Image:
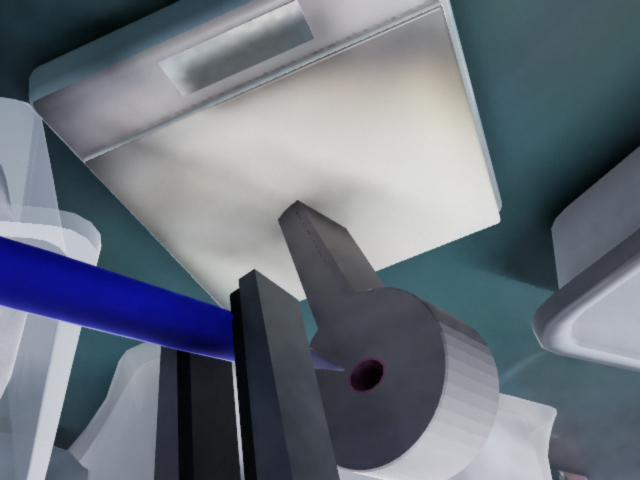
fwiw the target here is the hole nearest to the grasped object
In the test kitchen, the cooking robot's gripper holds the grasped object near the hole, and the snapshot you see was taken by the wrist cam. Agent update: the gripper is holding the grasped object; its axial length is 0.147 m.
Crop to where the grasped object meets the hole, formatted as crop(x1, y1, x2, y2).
crop(300, 270, 450, 420)
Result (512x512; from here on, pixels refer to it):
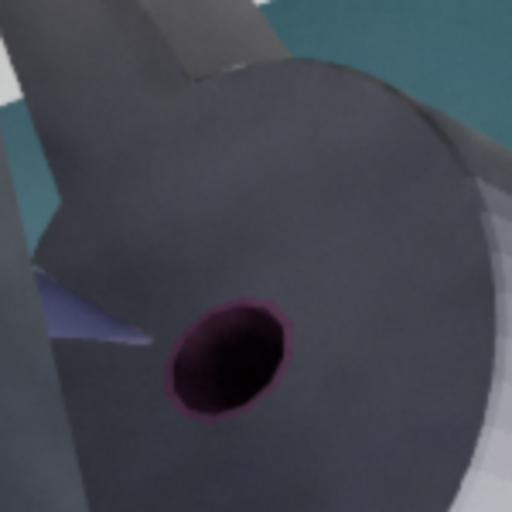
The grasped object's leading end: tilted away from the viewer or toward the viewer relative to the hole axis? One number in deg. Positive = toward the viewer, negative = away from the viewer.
-10
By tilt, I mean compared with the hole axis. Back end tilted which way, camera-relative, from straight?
Toward the camera.
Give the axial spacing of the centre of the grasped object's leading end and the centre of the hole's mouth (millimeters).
12.2 mm
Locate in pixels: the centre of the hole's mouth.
(227, 359)
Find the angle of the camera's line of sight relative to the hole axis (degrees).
40 degrees
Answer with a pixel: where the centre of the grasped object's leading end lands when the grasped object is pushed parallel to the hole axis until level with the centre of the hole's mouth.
(254, 380)
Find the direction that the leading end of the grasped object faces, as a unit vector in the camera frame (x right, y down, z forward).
[0.54, 0.28, 0.79]
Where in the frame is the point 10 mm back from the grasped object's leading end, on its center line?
(72, 318)
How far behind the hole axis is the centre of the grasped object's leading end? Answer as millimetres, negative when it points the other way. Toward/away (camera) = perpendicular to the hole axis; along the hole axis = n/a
-3.1
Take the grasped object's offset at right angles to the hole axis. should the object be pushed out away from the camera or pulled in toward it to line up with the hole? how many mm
pushed out away from the camera, 3.1 mm
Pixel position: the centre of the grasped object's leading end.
(149, 340)
